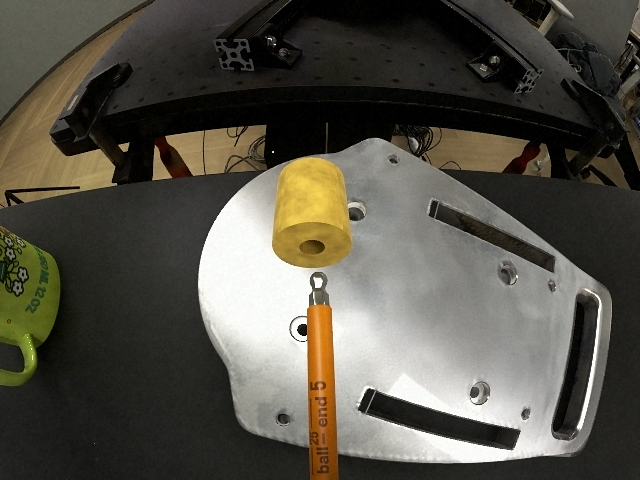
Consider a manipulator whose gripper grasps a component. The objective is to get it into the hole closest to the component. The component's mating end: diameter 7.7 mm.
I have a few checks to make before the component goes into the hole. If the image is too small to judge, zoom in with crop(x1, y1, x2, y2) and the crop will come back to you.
crop(230, 210, 370, 350)
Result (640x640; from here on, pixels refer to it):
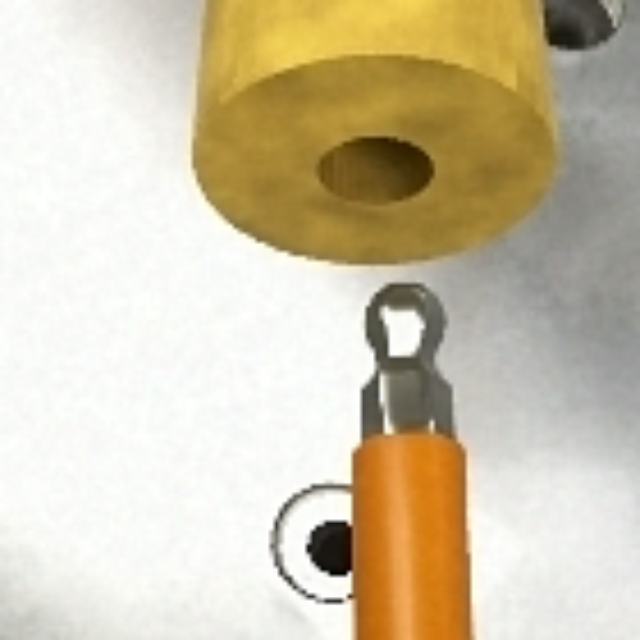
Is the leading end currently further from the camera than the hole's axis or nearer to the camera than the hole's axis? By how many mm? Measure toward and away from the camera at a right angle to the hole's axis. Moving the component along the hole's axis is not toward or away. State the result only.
further, 0.4 mm
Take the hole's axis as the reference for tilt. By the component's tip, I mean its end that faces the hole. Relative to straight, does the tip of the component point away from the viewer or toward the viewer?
toward
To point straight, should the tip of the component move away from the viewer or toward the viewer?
away
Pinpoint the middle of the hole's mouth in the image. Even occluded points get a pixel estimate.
[375, 171]
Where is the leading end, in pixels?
[404, 292]
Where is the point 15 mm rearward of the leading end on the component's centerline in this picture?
[409, 494]
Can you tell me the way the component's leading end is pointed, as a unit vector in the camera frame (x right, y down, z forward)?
[-0.03, -0.85, 0.53]
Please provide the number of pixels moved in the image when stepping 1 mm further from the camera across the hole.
7.7
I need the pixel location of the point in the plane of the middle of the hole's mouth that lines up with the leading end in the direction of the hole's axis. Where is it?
[400, 174]
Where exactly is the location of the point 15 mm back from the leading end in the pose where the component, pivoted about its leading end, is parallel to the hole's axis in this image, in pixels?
[410, 488]
